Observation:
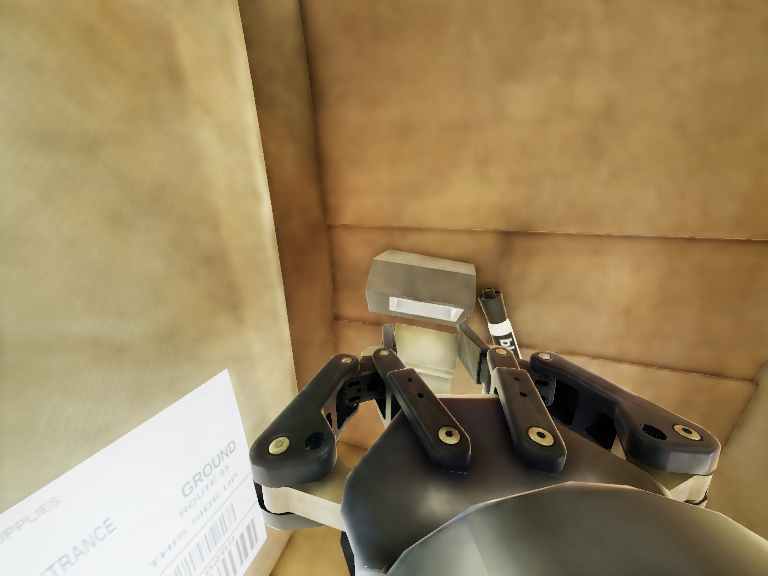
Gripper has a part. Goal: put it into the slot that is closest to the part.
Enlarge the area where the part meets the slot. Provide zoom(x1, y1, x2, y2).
zoom(360, 250, 490, 380)
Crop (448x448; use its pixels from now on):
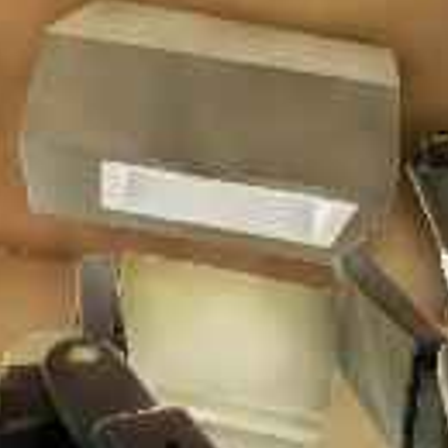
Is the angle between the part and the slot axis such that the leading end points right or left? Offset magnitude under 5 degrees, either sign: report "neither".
neither
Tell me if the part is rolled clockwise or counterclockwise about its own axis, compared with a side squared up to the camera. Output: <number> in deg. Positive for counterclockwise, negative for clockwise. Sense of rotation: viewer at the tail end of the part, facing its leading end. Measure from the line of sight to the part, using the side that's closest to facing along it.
-5
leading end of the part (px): (226, 284)
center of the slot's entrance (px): (220, 205)
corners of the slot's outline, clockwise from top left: (122, 168), (335, 204), (312, 240), (119, 206)
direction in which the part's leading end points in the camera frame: [0.21, -0.86, 0.46]
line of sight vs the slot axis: 66 degrees
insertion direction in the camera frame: [0.19, -0.87, 0.45]
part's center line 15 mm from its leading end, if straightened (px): (217, 357)
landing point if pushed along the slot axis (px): (236, 203)
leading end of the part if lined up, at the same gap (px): (210, 285)
